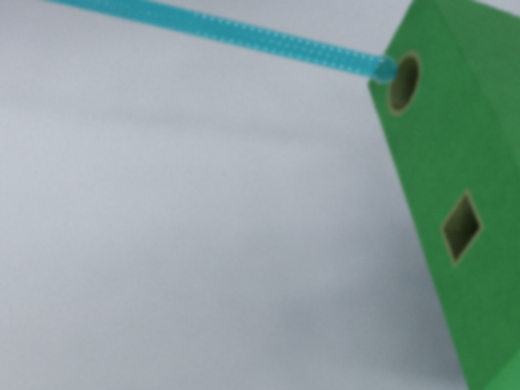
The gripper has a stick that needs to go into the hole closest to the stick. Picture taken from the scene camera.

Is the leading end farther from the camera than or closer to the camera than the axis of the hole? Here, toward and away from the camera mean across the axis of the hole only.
Farther

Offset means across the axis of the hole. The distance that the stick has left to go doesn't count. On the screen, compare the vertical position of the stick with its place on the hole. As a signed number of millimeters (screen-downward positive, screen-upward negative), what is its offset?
-1.4 mm

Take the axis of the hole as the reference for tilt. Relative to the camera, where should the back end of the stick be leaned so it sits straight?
Toward the camera

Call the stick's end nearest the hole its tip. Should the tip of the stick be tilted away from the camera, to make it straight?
Yes

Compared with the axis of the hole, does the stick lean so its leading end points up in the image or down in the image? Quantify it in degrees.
2.9° up

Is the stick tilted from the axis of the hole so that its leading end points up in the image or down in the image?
Up
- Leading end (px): (395, 72)
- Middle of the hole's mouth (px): (403, 83)
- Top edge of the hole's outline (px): (412, 55)
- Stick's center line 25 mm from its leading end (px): (261, 39)
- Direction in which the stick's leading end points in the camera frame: [0.92, 0.22, 0.31]

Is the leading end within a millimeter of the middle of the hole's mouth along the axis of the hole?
Yes
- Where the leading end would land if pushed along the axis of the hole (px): (399, 73)
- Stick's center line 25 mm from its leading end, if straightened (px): (264, 32)
